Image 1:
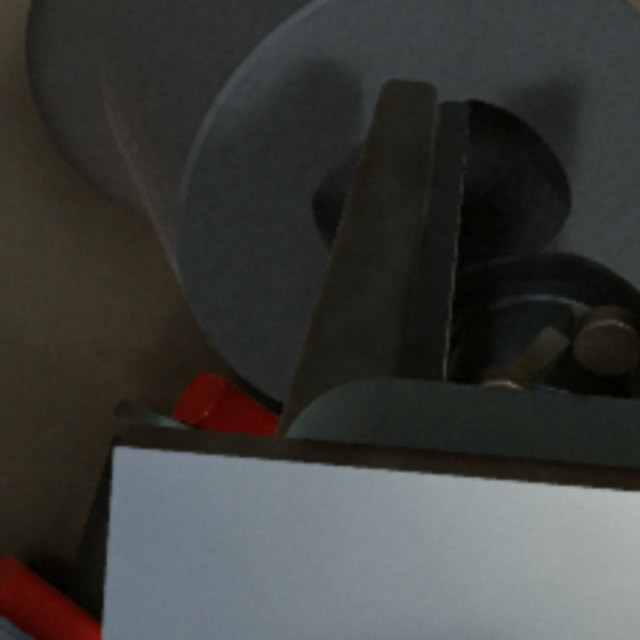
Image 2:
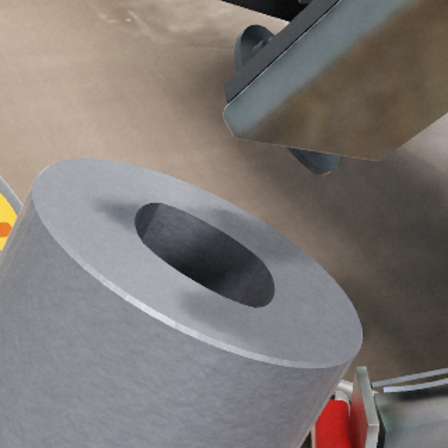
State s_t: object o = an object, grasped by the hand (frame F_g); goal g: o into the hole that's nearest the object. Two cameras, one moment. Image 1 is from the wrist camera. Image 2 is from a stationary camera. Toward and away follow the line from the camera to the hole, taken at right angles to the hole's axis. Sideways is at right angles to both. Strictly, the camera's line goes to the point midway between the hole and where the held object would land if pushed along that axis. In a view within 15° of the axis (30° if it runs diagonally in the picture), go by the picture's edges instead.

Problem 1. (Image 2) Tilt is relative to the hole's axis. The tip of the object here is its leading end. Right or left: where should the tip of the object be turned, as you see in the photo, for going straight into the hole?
right
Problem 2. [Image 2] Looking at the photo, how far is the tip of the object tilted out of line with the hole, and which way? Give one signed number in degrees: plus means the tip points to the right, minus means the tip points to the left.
-23°
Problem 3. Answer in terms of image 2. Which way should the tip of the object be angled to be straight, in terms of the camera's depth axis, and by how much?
Toward the camera, 11°
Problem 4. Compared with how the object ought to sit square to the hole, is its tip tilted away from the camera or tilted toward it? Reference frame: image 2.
Away from the camera
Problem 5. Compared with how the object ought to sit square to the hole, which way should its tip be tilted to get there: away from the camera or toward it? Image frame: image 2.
Toward it
